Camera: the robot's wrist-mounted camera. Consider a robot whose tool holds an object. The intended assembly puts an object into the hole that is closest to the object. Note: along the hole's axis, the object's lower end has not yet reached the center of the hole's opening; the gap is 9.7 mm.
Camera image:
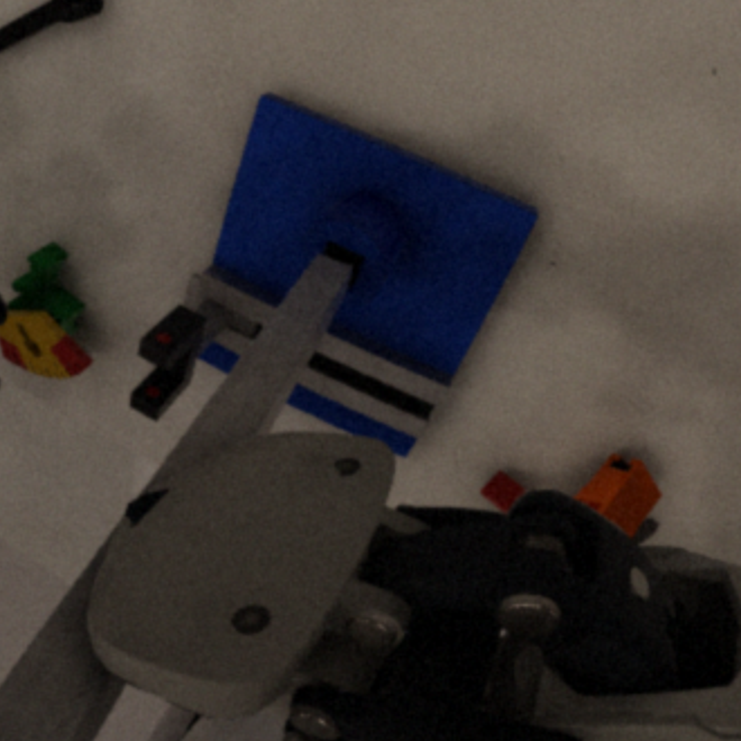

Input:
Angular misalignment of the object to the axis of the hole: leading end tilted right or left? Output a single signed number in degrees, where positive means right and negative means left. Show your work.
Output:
Leading end at (331, 275)
50 mm back along its center line: (287, 344)
If it were straight, that would be at (281, 343)
The difference has a component of 6.2 px right
At about 3.17 px/mm, that's 6.2 / 3.17 = 2.0 mm
Its rear end leans asin(2.0 / 50) = 2° that way, so its leading end points left
So: -2

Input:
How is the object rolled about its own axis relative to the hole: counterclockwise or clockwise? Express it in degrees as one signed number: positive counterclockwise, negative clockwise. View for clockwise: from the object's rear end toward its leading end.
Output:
5

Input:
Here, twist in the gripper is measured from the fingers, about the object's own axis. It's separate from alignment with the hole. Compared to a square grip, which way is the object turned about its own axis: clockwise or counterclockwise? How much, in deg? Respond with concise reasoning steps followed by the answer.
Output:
Across its leading end, its midline runs from (313, 269) to (349, 282)
Square in the fingers, that would run from (313, 269) to (349, 281)
So it's rolled about 1° clockwise
So: Clockwise, 1 deg

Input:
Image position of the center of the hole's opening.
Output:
(339, 266)

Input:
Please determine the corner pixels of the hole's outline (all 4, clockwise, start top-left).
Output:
(328, 241), (364, 258), (351, 290), (315, 274)

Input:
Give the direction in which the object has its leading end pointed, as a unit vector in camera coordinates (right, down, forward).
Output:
[0.21, -0.32, 0.92]

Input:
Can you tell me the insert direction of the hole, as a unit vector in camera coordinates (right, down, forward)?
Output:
[0.25, -0.32, 0.91]

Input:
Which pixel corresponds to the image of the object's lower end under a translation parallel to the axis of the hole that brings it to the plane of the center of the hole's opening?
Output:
(338, 265)
